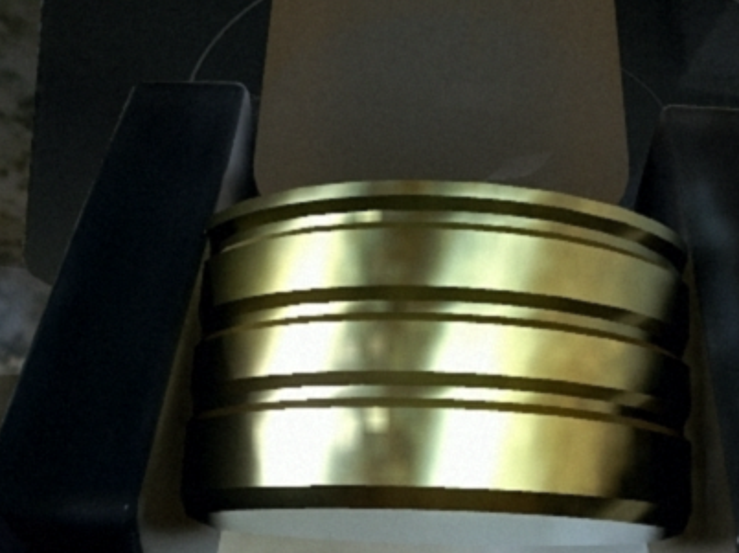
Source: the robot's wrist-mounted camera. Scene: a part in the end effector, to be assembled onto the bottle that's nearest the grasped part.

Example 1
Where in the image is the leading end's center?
[445, 257]

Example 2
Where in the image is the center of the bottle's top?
[441, 179]

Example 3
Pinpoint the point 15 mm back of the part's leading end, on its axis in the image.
[435, 502]

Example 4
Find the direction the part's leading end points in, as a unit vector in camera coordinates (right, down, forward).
[0.03, -0.94, 0.35]

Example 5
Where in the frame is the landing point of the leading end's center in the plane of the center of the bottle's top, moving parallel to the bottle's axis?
[446, 175]

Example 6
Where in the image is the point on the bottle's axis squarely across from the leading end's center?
[440, 261]

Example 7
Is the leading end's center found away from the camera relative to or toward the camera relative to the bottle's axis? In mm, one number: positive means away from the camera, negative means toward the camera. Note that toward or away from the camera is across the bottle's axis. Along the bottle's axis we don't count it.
-0.5

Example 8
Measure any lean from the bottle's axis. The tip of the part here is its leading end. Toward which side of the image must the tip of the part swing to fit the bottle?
Left

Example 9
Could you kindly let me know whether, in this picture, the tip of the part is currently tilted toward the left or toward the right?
The tip is tilted toward the right.

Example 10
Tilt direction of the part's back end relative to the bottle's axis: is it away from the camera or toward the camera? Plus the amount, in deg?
away, 14.4°

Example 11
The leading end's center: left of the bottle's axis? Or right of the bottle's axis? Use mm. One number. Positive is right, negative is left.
0.3

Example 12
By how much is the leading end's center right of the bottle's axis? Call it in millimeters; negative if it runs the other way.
0.3
